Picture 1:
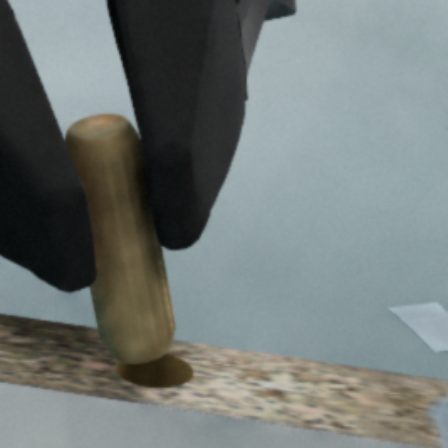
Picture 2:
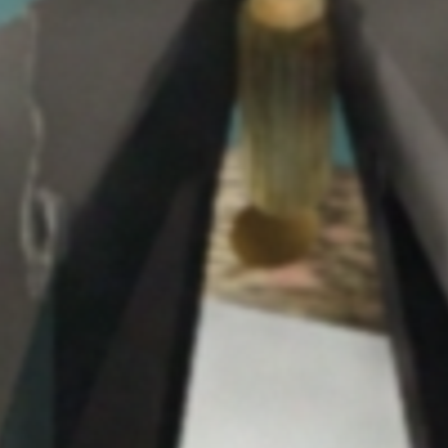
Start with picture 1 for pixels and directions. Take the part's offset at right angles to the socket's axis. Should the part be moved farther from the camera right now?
Yes
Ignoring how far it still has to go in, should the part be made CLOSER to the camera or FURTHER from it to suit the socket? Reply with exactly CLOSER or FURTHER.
FURTHER
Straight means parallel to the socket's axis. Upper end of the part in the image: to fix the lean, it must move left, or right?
right
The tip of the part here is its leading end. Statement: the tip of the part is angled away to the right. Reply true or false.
true
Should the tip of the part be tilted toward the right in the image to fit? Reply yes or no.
no
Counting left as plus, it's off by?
1.4 mm
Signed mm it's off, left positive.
1.4 mm
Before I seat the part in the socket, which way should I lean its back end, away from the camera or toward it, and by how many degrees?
Away from the camera, by 3 degrees.
